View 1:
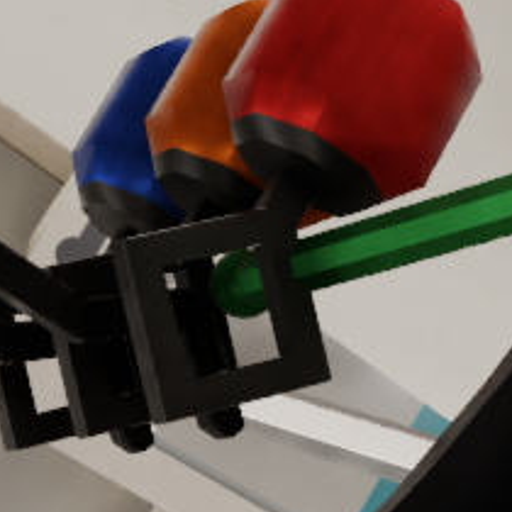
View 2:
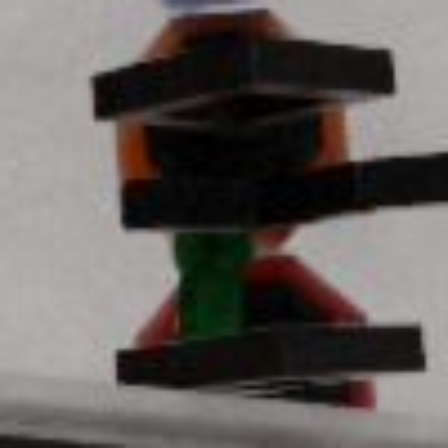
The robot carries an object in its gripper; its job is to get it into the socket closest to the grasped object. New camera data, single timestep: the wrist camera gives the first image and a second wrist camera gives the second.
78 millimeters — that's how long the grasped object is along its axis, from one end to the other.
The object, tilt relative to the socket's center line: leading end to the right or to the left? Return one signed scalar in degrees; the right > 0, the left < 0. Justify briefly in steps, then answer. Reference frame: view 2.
Leading end at (216, 206)
10 mm back along its center line: (205, 361)
If it were straight, that would be at (230, 362)
The difference has a component of 25.5 px to the left
At about 15.7 px/mm, that's 25.5 / 15.7 = 1.6 mm
Its back end leans asin(1.6 / 10) = 9° that way, so its leading end points to the right
Answer: 9
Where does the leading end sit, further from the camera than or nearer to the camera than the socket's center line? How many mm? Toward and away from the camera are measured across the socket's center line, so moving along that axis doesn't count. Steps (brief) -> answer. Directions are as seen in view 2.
View 2: leading end at (216, 206), socket at (245, 107)
View 1: leading end at (225, 289), socket at (148, 332)
Let g be the gap along the axis, d the offset away from view 2's camera, and s the offset to the right in view 2
s ≈ -2.4 mm
In view 2 it looks 6.1 mm out along the axis: 0.99 g + 0.15 d = 6.1
In view 1 it looks -1.7 mm across the axis (down is positive): -0.73 d - 0.68 s = -1.7
Solving: g = 5.5 mm, d = 4.6 mm
Answer: 4.6 mm further
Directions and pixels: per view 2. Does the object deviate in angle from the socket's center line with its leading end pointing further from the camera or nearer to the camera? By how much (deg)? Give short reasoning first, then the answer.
If it were straight, the object would be seen about 83° from end-on
It's seen about 93° from end-on
Its back end leans 93 - 83 = 10° further from the camera, so its leading end points nearer to the camera
Answer: 10° nearer
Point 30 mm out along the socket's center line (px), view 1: (297, 292)
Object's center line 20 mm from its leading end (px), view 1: (380, 243)
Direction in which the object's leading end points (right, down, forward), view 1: [-0.65, 0.20, 0.74]
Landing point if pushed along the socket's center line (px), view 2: (208, 122)
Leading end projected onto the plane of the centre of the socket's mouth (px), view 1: (199, 296)
